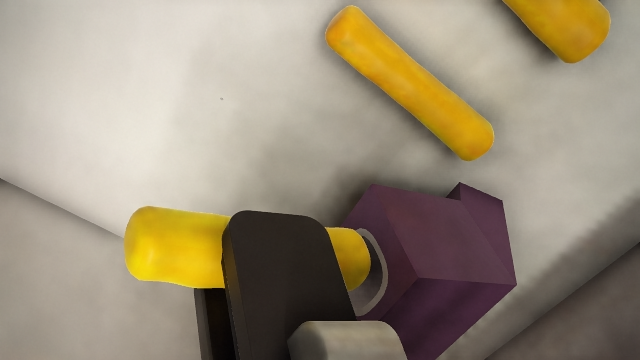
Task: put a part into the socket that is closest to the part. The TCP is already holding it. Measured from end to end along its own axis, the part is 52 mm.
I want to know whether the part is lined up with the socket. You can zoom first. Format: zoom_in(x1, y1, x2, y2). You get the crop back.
zoom_in(90, 0, 450, 360)
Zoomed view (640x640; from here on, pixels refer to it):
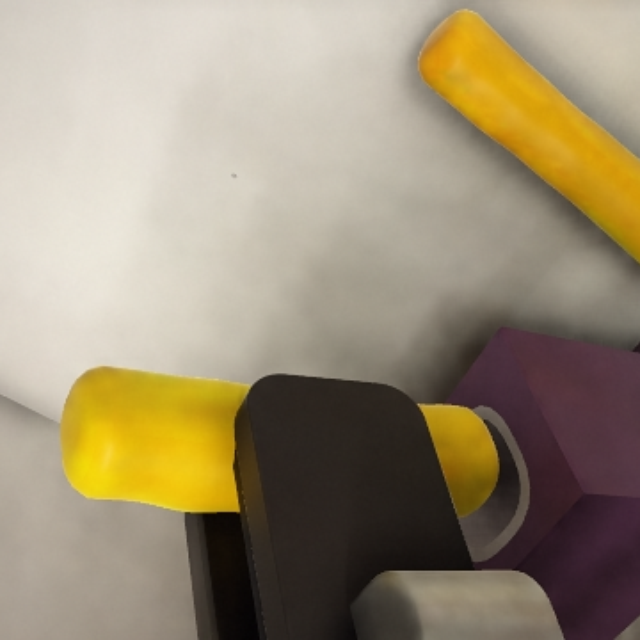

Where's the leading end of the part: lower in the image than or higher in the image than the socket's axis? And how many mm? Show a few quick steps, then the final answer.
Leading end at (475, 462), socket at (477, 482)
Gap along the axis ≈ 6.1 mm
Pushed straight in, it lands at (511, 465)
Its miss has a component of 19.4 px toward the top of the picture
Scale that way ≈ 7.26 px/mm
Offset = 19.4 / 7.26 = 2.7 mm
Answer: higher, 2.7 mm

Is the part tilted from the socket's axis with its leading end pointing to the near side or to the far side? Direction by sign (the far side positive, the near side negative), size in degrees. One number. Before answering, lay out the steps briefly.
If it were straight, the part would be seen about 53° from end-on
It's seen about 54° from end-on
Its rear end leans 54 - 53 = 1° to the far side, so its leading end points to the near side
Answer: -1

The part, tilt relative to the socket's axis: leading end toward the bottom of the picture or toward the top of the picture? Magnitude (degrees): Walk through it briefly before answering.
Leading end at (475, 462)
50 mm back along its center line: (90, 430)
If it were straight, that would be at (93, 427)
The difference has a component of 3.6 px toward the bottom of the picture
At about 9.68 px/mm, that's 3.6 / 9.68 = 0.4 mm
Its rear end leans asin(0.4 / 50) = 0° that way
Answer: 0 degrees

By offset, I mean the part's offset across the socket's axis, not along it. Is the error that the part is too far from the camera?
No

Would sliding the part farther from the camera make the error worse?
No

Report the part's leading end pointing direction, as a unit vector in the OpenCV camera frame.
[0.85, 0.15, 0.51]

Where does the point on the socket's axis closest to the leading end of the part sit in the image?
(442, 479)
